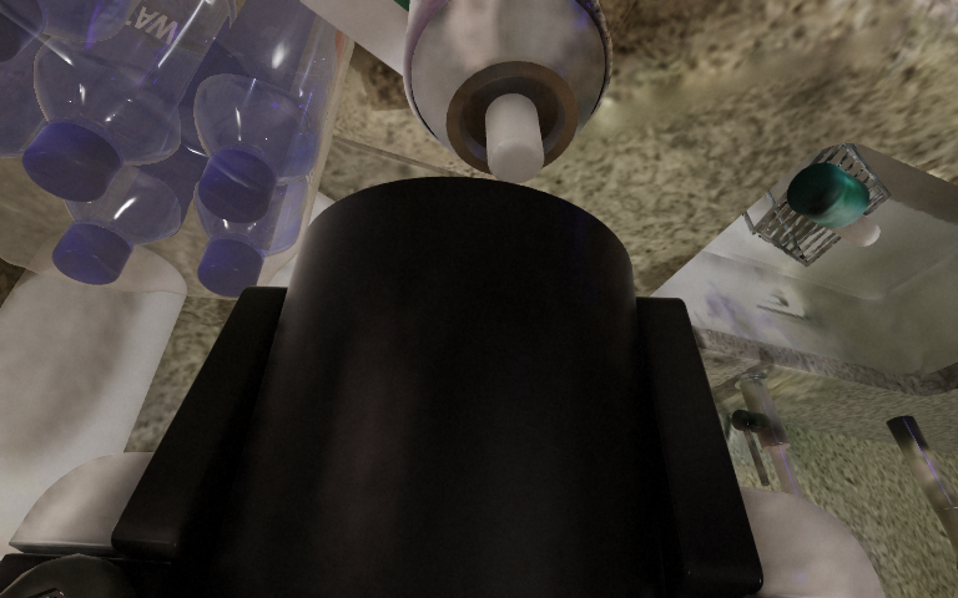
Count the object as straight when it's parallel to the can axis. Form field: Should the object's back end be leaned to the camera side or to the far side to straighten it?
The back end should be leaned 7° to the camera side.

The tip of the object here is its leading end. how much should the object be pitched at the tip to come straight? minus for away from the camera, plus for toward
-7°

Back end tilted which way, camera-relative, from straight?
Away from the camera.

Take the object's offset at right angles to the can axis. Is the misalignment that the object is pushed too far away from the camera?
No

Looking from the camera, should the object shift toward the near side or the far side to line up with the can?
Far side

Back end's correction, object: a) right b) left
a

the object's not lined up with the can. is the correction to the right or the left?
to the right

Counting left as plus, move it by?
-10.5 mm

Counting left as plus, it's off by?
10.5 mm
